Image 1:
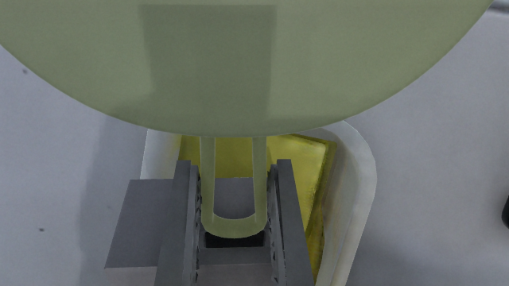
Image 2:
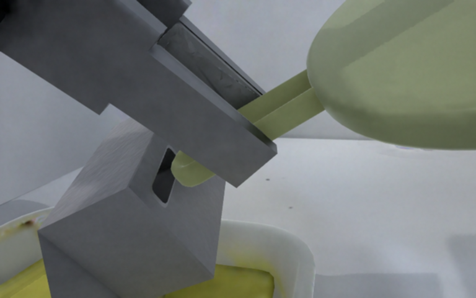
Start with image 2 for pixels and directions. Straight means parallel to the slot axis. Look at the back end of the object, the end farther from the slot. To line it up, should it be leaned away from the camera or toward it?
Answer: Away
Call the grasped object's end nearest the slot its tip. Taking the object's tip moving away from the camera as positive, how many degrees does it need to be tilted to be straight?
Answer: -2°
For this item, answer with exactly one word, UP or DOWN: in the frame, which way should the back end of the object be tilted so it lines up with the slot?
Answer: DOWN
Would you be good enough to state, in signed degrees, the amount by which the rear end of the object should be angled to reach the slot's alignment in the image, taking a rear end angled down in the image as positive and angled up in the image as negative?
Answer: +5°
